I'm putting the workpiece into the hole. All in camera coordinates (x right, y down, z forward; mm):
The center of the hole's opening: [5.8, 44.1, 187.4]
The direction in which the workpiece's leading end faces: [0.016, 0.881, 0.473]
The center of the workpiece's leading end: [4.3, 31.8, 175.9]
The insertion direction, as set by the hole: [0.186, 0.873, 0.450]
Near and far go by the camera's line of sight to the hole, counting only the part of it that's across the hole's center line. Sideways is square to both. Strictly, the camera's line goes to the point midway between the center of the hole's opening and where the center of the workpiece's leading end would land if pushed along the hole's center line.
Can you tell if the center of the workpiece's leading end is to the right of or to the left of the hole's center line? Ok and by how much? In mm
1.0 mm right
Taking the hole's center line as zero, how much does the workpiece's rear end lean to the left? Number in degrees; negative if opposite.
-10
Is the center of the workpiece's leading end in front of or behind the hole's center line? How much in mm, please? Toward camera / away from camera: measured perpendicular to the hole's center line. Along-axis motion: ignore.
4.8 mm in front
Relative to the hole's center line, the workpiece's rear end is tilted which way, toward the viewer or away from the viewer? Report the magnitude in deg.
2° toward
